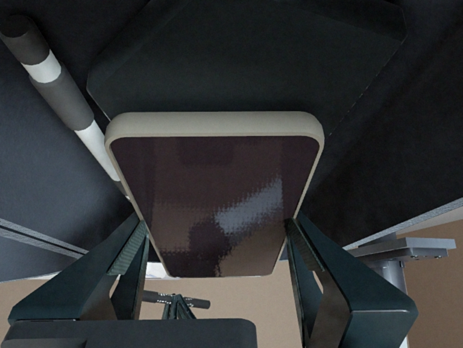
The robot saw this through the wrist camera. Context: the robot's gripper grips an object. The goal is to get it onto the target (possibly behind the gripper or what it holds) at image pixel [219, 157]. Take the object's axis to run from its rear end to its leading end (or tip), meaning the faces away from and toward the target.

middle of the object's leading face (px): (218, 215)
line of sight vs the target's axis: 67 deg
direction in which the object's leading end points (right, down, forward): [-0.02, -0.85, 0.53]
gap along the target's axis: 21 mm
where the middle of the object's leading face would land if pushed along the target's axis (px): (218, 176)
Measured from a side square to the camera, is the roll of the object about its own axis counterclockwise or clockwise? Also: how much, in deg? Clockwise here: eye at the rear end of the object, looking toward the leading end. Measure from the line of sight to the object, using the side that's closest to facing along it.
counterclockwise, 1 deg
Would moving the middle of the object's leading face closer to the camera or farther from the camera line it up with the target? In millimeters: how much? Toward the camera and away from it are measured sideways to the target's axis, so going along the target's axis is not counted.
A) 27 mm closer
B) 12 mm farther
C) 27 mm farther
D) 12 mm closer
A
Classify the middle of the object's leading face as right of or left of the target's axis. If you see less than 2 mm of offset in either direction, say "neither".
neither
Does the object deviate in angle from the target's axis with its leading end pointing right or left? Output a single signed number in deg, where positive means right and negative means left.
0
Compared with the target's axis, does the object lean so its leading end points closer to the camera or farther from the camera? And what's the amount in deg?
farther, 12 deg
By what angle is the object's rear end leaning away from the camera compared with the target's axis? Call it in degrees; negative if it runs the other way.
-12
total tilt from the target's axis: 12 deg
